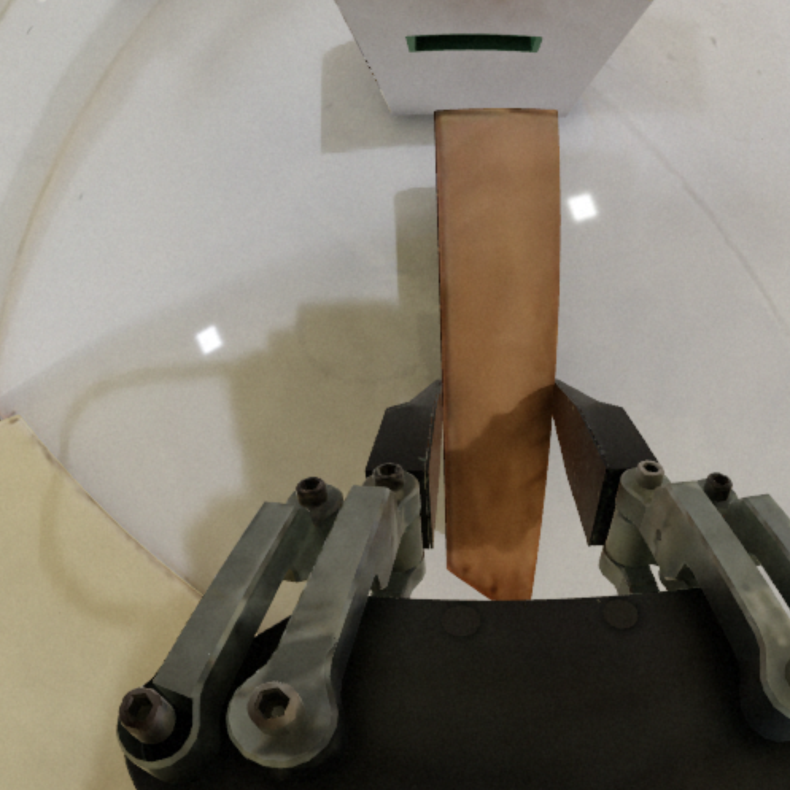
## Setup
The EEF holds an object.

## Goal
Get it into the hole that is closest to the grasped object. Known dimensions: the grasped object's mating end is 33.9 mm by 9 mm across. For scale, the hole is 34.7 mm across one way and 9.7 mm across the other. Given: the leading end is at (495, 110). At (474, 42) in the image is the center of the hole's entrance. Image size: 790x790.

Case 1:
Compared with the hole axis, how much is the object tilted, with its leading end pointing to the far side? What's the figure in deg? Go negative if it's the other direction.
-3
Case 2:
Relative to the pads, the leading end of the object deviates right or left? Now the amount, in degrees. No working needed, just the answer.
0°
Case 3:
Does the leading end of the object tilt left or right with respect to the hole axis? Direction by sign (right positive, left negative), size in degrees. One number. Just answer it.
0
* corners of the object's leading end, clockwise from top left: (434, 106), (558, 109), (550, 117), (435, 115)
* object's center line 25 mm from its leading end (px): (498, 192)
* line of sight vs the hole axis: 60°
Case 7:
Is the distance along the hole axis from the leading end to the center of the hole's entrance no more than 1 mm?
no
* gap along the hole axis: 24.0 mm
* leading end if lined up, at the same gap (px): (476, 110)
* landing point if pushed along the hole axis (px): (492, 41)
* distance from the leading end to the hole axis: 5.2 mm
